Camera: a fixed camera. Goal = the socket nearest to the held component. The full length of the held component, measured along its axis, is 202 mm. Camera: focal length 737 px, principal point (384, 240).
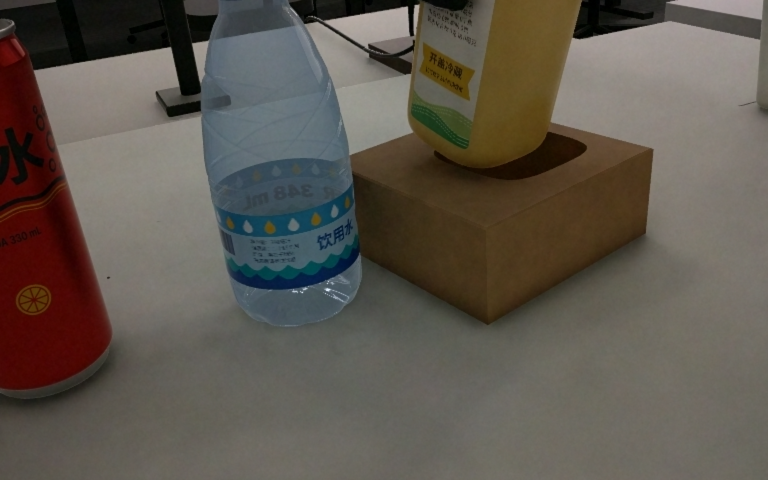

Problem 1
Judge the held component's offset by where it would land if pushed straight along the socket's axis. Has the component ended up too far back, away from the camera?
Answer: No
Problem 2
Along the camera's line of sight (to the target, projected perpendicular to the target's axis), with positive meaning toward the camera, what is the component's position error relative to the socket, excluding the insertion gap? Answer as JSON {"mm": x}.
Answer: {"mm": 2.3}
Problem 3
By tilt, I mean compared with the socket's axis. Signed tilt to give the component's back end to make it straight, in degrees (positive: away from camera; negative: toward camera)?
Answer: +9°
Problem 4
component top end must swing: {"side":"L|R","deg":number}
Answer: {"side":"L","deg":11}
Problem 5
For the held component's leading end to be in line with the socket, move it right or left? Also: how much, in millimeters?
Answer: right, 17.9 mm
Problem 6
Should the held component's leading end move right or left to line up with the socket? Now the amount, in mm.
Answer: right, 17.9 mm
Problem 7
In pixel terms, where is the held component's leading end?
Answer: (474, 135)
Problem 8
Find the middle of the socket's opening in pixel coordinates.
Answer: (509, 149)
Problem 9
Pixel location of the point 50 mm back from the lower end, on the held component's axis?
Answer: (491, 44)
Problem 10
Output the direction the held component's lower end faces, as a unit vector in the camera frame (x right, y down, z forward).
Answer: [-0.09, 0.78, 0.62]
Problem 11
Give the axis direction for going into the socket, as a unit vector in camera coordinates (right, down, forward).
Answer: [0.08, 0.88, 0.46]
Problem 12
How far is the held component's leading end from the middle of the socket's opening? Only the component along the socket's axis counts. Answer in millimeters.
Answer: 9.4 mm
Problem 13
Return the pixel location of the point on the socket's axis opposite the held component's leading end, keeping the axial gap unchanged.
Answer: (509, 132)
